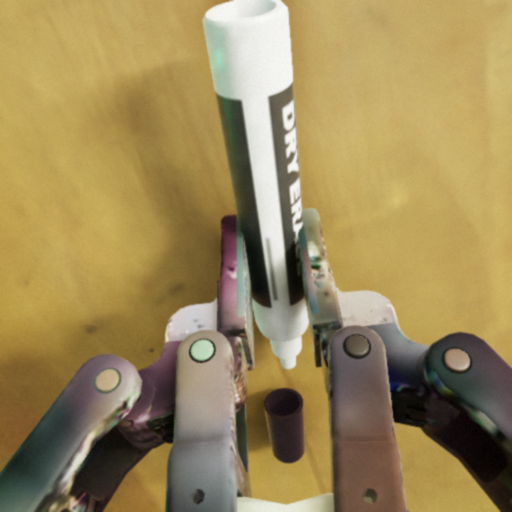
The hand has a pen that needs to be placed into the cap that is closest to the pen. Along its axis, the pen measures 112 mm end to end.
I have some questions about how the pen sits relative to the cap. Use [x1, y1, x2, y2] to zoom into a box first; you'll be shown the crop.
[190, 270, 360, 440]
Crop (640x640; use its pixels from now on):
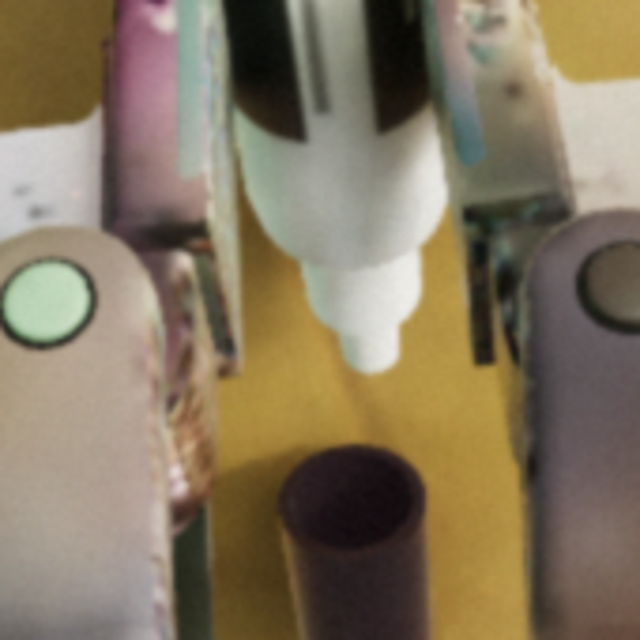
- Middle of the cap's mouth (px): (352, 500)
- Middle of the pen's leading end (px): (371, 350)
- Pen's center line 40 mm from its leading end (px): (330, 23)
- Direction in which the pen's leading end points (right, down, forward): [0.12, 0.76, 0.64]
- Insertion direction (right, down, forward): [0.11, 0.84, 0.53]
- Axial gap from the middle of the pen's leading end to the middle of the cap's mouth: 21.3 mm
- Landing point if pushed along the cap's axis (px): (387, 514)
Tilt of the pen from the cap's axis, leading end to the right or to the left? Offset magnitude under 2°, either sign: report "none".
none
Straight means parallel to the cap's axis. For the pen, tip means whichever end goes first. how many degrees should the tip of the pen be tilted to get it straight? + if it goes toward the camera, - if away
+8°
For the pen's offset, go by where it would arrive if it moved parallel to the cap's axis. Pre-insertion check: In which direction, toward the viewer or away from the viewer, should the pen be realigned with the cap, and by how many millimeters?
Away from the viewer, 2.2 mm
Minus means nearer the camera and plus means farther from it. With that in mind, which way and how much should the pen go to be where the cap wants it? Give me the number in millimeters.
+2.2 mm
